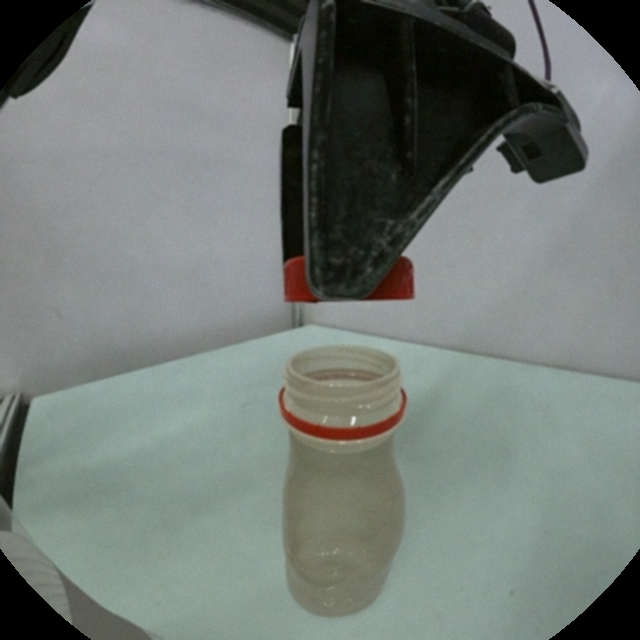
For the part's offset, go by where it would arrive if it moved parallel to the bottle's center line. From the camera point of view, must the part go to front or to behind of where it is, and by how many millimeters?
To front, 6.3 mm
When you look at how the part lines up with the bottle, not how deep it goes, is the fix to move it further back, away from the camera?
No
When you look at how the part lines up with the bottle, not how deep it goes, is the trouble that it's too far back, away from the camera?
Yes
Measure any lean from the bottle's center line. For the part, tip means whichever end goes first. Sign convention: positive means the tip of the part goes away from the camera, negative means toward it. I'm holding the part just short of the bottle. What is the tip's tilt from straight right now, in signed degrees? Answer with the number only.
-6.8
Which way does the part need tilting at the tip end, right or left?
Left
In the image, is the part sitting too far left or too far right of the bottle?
Right
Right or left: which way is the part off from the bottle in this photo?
It's off to the right.
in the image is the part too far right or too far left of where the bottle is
too far right
